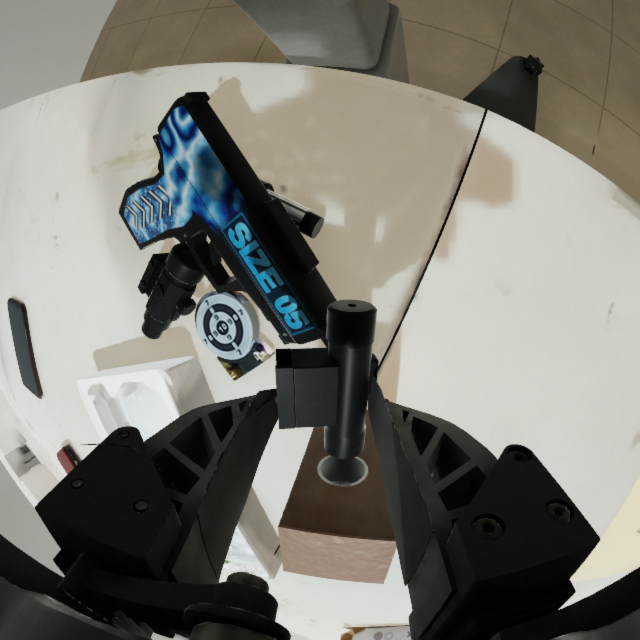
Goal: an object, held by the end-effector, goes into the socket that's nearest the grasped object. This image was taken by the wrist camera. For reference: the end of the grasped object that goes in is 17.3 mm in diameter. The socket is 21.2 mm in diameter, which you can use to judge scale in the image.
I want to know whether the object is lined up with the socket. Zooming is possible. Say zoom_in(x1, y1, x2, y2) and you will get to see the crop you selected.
zoom_in(210, 300, 490, 580)
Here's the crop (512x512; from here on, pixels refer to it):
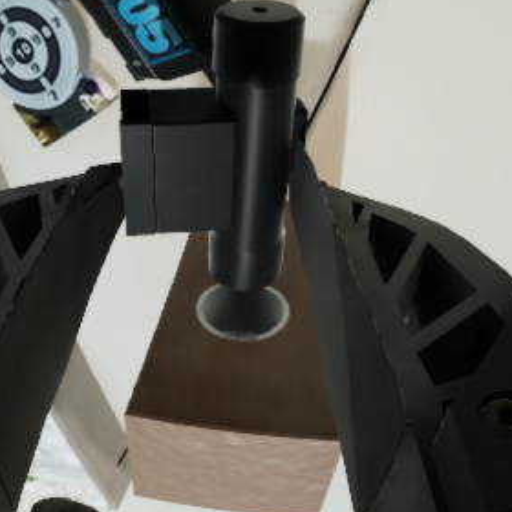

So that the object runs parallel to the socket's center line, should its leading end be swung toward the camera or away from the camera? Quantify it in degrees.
toward, 4 degrees

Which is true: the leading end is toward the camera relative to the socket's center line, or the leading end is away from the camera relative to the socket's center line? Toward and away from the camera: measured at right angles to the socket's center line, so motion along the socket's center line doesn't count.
toward

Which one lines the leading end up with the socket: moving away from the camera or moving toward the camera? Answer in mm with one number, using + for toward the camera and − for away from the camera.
-4.3
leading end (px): [244, 269]
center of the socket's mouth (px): [242, 308]
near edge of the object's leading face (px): [242, 294]
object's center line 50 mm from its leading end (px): [256, 78]
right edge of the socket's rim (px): [283, 311]
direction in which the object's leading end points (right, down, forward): [-0.01, 0.94, 0.33]
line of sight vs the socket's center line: 48 degrees
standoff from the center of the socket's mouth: 17.1 mm
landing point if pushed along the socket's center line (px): [240, 319]
